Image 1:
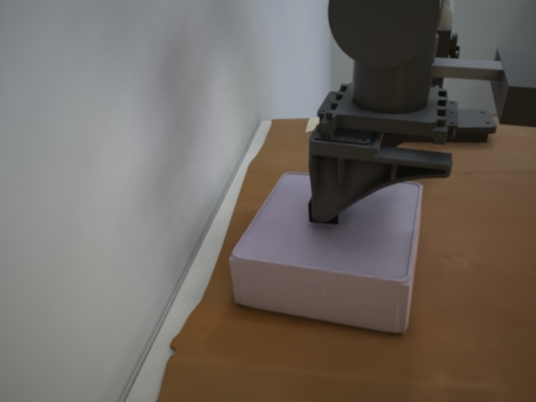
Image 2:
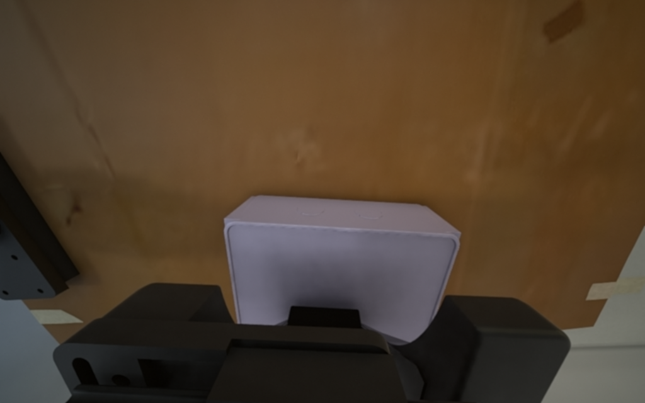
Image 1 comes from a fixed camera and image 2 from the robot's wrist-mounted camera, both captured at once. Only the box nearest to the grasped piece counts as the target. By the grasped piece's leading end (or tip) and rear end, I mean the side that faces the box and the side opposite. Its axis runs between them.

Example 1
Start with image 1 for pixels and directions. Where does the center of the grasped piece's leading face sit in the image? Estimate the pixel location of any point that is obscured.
(329,209)

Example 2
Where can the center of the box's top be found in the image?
(334,217)

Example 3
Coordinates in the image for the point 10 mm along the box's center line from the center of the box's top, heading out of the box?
(334,207)

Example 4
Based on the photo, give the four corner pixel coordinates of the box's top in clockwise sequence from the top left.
(285,173), (420,184), (406,282), (232,256)

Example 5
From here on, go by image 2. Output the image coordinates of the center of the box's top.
(333,309)

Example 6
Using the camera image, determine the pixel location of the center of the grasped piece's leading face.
(324,318)

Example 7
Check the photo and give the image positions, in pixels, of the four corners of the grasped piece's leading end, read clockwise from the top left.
(290,304), (359,308), (356,332), (291,328)

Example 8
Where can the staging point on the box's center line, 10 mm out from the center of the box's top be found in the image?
(333,321)

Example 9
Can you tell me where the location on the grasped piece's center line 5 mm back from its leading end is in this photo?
(324,325)

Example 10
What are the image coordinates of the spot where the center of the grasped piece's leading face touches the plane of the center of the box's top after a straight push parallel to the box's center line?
(324,314)

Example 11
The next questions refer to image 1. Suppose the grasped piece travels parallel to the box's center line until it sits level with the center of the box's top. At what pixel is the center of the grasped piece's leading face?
(329,212)

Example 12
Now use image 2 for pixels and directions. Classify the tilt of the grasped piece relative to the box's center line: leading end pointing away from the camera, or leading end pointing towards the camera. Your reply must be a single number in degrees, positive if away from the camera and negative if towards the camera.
-1

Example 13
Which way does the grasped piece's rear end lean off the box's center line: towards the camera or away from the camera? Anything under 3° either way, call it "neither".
neither

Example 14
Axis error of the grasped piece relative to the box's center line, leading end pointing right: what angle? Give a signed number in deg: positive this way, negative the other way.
0

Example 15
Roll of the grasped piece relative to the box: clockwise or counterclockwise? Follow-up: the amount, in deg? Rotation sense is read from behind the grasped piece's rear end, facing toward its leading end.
counterclockwise, 1°

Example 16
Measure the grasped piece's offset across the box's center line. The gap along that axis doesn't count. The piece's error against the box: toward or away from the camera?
Away
